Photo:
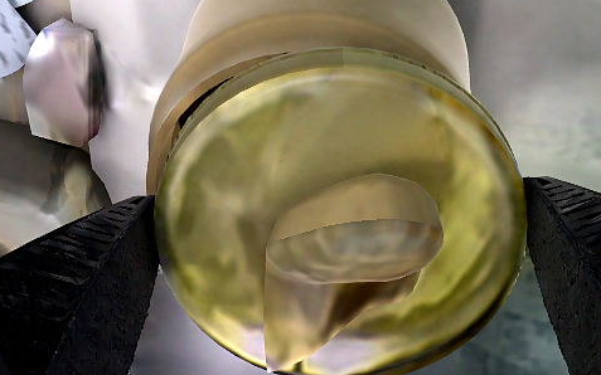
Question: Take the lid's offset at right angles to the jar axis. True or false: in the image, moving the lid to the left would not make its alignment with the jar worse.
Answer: True
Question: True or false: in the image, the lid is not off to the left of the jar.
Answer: True
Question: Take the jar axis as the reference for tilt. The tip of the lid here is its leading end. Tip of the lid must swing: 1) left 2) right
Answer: 2
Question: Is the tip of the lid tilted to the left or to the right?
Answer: The tip is tilted to the left.
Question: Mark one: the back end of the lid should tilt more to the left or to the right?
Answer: left
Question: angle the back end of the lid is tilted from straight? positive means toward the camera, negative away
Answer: +5°
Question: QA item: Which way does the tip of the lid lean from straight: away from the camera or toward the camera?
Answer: The tip leans 5° away from the camera.
